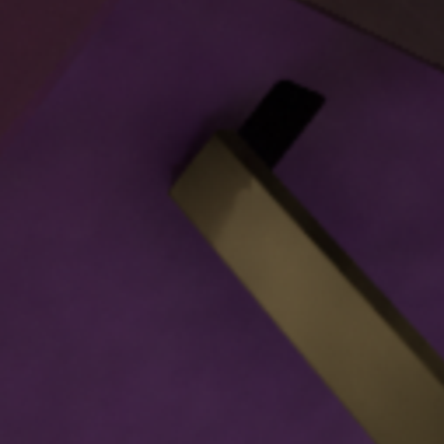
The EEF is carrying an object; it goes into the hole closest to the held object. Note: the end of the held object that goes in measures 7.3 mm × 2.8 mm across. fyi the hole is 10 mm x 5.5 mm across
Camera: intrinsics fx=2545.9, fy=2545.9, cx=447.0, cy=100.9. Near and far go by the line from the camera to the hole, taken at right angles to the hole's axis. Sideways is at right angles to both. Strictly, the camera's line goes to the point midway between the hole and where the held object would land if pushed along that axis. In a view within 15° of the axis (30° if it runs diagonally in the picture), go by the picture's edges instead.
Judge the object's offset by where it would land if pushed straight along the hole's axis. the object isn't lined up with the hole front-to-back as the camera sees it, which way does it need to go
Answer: back, away from the camera
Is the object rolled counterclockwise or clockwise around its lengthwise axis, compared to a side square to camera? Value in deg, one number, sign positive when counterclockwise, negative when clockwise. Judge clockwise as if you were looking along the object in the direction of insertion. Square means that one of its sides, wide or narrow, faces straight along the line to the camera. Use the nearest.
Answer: 26
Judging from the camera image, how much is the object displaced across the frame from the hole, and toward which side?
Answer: 4 mm toward the left
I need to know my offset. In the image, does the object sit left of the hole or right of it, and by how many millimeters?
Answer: Left of it, 4 mm
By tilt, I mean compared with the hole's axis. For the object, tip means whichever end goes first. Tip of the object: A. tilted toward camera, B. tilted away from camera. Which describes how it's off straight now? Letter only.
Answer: A
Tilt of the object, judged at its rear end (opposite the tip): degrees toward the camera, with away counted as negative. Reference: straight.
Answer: -16°
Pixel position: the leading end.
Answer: (200, 161)
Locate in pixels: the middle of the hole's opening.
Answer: (262, 142)
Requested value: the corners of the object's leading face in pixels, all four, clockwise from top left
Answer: (213, 129), (237, 129), (187, 191), (163, 193)
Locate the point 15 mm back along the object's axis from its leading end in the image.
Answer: (335, 317)
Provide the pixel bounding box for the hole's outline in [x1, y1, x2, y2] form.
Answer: [194, 76, 329, 205]
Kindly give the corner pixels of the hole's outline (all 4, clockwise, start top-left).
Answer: (280, 76), (329, 97), (244, 205), (194, 186)
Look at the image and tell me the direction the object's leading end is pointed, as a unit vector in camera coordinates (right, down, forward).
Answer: [-0.64, -0.69, 0.35]
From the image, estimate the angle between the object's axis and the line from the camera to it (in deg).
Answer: 67
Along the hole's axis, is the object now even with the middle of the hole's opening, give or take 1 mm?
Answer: Yes
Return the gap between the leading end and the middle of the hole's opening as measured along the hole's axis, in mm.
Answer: 1
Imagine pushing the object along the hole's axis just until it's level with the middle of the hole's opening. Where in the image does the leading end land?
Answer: (195, 154)
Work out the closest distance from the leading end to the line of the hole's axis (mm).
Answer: 5
